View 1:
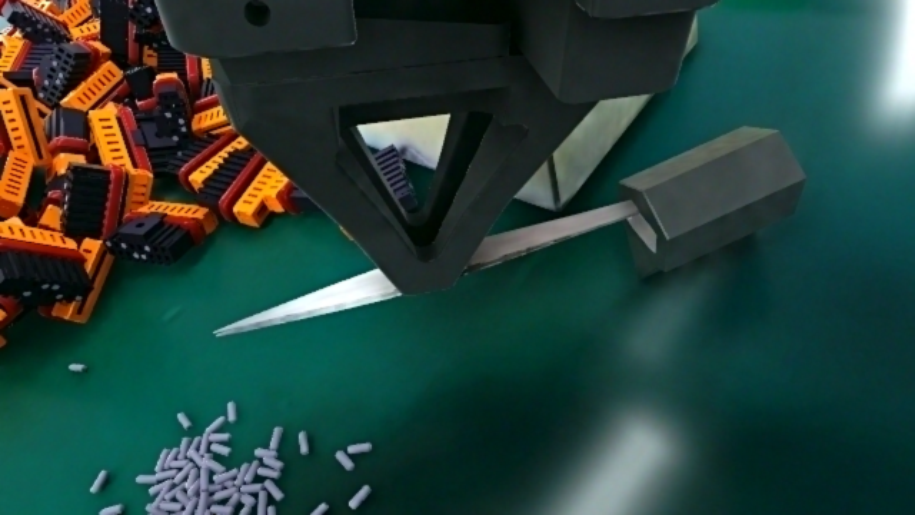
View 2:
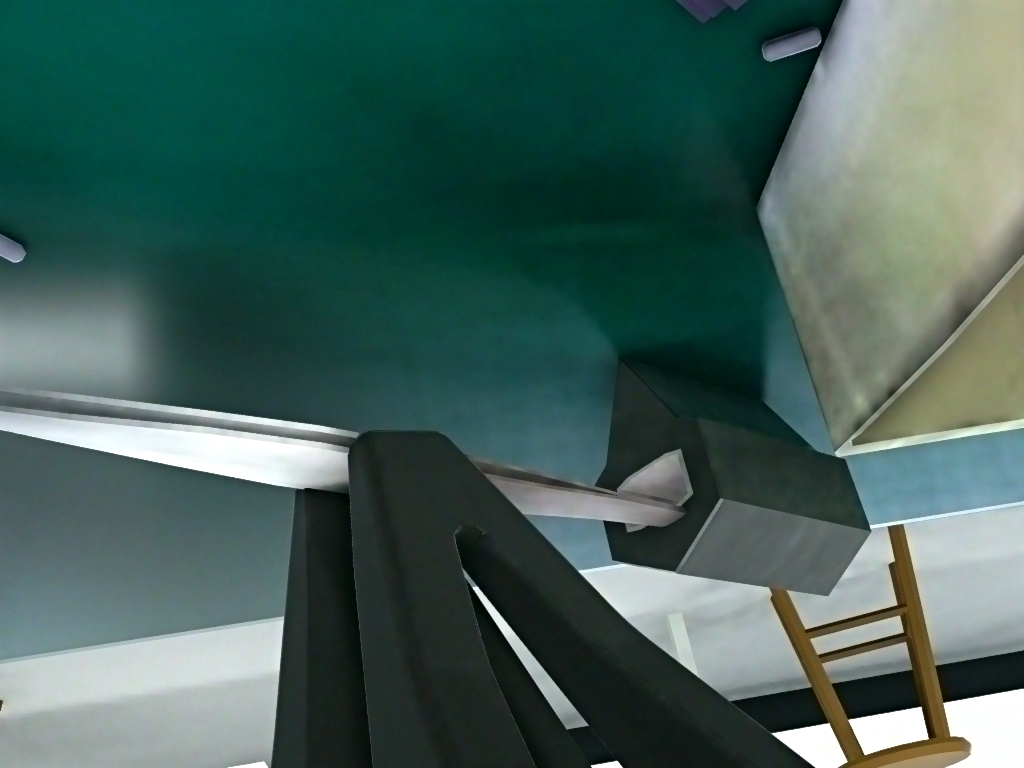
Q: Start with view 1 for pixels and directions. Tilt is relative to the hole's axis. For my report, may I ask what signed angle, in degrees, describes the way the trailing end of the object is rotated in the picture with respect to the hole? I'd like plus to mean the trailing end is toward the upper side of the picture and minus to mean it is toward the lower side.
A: +7°
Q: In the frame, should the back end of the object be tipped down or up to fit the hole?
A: down
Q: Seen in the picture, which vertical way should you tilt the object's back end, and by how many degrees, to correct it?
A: Down, 7°
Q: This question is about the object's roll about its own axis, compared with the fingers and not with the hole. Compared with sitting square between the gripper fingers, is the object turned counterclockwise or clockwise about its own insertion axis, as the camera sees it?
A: Clockwise
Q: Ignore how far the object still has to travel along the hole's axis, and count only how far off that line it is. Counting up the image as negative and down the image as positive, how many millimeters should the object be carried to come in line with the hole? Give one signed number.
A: +5.8 mm
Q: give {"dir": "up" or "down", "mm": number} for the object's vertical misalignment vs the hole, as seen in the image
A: {"dir": "up", "mm": 5.8}
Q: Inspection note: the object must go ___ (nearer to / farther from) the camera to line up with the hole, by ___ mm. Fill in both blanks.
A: Farther from, 3.2 mm
